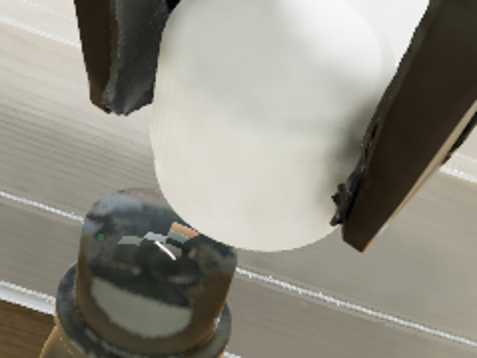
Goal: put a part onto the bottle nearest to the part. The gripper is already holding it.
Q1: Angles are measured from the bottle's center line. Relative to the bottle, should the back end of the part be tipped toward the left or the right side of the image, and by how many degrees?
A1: Toward the right side, 5 degrees
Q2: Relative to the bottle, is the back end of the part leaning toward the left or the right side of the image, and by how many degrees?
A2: Toward the left side, 5 degrees
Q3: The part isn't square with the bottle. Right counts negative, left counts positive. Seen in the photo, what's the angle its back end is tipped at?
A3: 5°
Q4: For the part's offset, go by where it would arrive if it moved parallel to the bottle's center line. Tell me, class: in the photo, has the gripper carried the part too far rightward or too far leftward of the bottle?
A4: It has carried it too far rightward.
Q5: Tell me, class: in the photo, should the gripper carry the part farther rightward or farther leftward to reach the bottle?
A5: It should carry it farther leftward.
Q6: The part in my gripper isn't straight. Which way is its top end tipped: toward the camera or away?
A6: Toward the camera.
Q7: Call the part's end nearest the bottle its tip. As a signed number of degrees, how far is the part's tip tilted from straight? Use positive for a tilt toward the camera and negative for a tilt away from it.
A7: -9°
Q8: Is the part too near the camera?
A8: No
